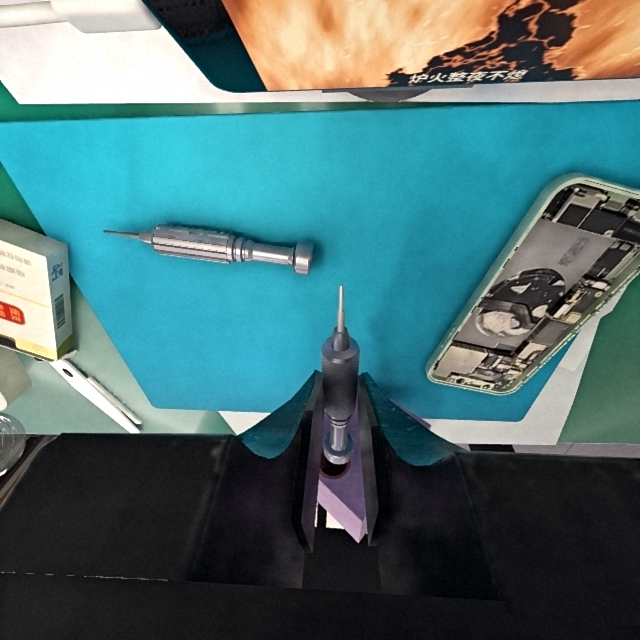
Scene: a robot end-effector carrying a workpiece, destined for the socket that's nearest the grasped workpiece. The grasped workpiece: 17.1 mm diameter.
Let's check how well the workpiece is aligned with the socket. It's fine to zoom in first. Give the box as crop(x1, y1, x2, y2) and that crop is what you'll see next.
crop(270, 390, 390, 510)
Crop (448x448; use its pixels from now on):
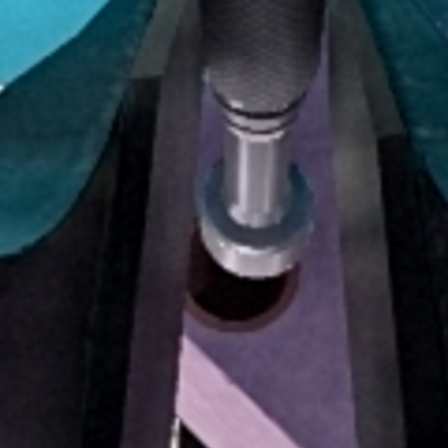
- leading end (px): (256, 225)
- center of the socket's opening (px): (235, 266)
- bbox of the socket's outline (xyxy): [181, 215, 288, 320]
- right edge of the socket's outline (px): (288, 267)
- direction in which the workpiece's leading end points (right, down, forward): [0.03, 0.77, 0.63]
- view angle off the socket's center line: 26°
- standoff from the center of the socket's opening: 17.8 mm
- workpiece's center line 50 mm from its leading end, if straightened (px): (259, 28)
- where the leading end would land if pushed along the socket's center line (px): (255, 279)

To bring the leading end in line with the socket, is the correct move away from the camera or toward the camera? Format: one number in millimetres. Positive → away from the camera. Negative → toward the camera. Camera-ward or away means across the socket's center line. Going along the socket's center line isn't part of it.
+2.1

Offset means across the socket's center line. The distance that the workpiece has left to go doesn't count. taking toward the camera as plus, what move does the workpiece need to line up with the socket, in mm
-2.1 mm

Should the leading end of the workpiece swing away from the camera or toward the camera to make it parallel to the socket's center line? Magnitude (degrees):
0°
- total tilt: 0°
